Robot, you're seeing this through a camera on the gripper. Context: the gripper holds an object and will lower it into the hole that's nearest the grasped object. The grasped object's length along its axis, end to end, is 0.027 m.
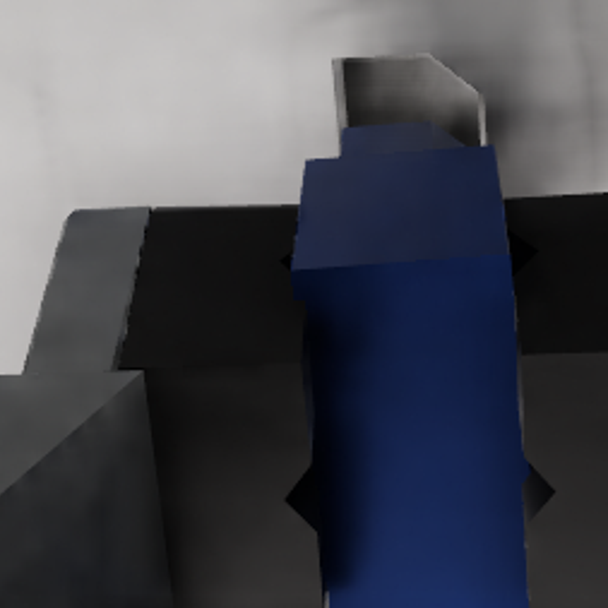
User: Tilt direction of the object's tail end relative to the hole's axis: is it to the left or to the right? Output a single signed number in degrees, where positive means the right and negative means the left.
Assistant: 0
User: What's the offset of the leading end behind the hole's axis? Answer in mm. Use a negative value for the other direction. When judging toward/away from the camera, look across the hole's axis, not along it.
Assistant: 2
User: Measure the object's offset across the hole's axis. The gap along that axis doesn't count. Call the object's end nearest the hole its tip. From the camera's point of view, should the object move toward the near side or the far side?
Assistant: Toward the near side.
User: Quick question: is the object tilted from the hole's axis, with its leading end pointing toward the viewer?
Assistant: no
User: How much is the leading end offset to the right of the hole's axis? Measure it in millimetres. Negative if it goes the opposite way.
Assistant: 0
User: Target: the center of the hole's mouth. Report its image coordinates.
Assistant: [414, 172]
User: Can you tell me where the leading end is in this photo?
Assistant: [414, 237]
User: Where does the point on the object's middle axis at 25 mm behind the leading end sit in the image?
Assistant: [418, 425]
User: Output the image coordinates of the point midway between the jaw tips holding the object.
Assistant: [413, 278]
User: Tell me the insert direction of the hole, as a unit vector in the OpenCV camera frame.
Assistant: [0.04, -0.38, 0.92]
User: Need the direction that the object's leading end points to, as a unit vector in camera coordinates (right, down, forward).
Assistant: [0.06, -0.20, 0.98]
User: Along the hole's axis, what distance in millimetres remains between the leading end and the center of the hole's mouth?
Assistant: 5 mm
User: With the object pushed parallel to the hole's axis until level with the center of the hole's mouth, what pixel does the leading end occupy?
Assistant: [412, 198]
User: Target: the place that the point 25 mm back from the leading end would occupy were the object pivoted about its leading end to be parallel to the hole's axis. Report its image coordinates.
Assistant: [424, 499]
